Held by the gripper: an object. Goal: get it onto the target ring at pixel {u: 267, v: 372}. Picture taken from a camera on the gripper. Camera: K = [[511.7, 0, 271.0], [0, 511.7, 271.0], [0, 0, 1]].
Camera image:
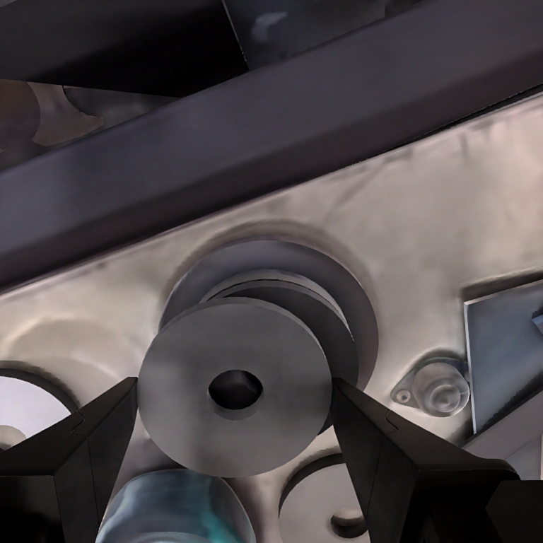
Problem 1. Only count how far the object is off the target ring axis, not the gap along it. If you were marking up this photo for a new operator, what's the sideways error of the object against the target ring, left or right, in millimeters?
Left, 12.6 mm
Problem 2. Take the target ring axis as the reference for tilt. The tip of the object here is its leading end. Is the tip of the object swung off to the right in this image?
No.
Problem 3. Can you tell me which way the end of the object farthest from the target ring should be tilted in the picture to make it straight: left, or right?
Left
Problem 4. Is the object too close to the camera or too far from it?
Too far
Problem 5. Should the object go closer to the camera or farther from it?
Closer
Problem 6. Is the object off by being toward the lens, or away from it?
Away from the lens, 2.5 mm.
